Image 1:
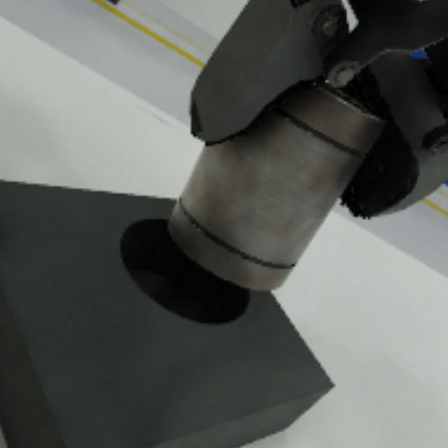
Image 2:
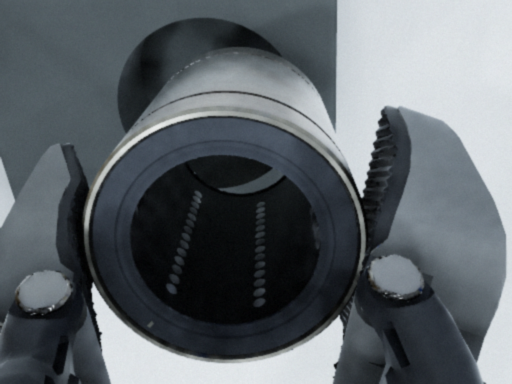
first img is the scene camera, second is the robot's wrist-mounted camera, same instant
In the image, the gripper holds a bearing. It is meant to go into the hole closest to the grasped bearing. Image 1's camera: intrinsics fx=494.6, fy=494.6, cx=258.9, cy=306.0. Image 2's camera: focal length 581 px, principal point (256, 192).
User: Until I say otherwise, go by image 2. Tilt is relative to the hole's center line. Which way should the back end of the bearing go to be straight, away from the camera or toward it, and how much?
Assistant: Away from the camera, 10.0 degrees.
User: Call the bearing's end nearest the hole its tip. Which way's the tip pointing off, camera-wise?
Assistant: Away from the camera.
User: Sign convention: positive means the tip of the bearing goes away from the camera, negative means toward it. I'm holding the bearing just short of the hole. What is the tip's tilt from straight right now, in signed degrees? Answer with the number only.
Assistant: 10.0
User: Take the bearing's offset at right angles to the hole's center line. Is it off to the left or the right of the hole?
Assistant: right
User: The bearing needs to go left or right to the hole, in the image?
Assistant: Left
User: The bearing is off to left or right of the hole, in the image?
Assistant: Right
